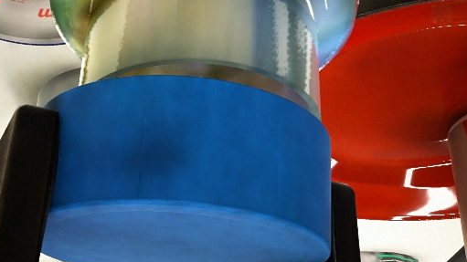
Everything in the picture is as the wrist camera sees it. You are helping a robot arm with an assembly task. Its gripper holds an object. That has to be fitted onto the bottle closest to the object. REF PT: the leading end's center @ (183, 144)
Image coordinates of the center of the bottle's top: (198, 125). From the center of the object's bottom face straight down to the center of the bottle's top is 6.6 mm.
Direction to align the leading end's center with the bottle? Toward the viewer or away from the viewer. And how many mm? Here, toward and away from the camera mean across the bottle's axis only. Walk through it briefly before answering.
Leading end at (183, 144), bottle at (198, 125)
Gap along the axis ≈ 6.6 mm
Pushed straight on, it lands at (184, 115)
Its miss has a component of 9.2 px toward the viewer
Scale that way ≈ 2.22 px/mm
Offset = 9.2 / 2.22 = 4.1 mm
So: Away, 4.1 mm

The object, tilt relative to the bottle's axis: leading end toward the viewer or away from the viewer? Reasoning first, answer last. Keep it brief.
Leading end at (183, 144)
20 mm back along its center line: (175, 239)
If it were straight, that would be at (178, 237)
The difference has a component of 1.9 px away from the viewer
At about 1.64 px/mm, that's 1.9 / 1.64 = 1.2 mm
Its tail end leans asin(1.2 / 20) = 3° that way, so its leading end points toward the viewer
So: Toward

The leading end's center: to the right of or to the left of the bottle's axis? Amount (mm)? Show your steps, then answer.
Leading end at (183, 144), bottle at (198, 125)
Gap along the axis ≈ 6.6 mm
Pushed straight on, it lands at (184, 115)
Its miss has a component of 14.1 px to the left
Scale that way ≈ 4.71 px/mm
Offset = 14.1 / 4.71 = 3.0 mm
So: Left, 3.0 mm

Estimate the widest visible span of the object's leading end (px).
296 px

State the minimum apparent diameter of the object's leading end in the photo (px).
116 px

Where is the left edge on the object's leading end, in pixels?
(38, 134)

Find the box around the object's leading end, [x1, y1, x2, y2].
[36, 74, 330, 192]

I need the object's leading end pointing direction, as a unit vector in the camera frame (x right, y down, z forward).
[0.06, -0.92, 0.39]
